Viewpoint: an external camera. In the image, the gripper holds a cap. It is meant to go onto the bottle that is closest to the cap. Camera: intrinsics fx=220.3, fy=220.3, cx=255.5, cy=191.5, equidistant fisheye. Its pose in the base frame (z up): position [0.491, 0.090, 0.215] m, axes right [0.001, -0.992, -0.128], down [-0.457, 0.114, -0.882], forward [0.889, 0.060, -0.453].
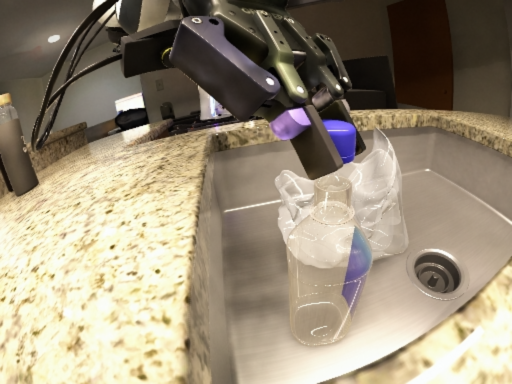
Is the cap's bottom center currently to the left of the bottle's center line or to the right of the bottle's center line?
Left

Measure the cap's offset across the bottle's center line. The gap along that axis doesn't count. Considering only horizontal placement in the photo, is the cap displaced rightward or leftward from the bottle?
It's displaced leftward.

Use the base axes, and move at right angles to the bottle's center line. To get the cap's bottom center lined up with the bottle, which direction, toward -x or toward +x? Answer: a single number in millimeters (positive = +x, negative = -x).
-2

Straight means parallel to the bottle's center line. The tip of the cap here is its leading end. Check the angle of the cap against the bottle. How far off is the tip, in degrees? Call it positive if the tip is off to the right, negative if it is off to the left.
-3°

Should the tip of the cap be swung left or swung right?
It should be swung right.

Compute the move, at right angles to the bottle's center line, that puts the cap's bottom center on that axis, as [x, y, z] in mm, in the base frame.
[-1.8, -1.2, 0.0]

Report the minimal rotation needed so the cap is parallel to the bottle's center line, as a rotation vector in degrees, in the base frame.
[-3, 3, 0]

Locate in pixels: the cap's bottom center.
(330, 155)

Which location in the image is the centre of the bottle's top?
(333, 183)

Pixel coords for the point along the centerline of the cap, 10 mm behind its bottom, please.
(331, 139)

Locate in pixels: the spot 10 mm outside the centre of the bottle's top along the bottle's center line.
(333, 168)

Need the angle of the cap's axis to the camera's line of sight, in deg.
70°

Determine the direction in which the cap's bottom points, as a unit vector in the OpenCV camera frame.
[0.08, 0.86, 0.50]

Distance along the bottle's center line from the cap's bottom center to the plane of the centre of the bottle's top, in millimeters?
18 mm

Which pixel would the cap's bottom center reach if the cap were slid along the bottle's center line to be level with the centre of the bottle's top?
(330, 182)
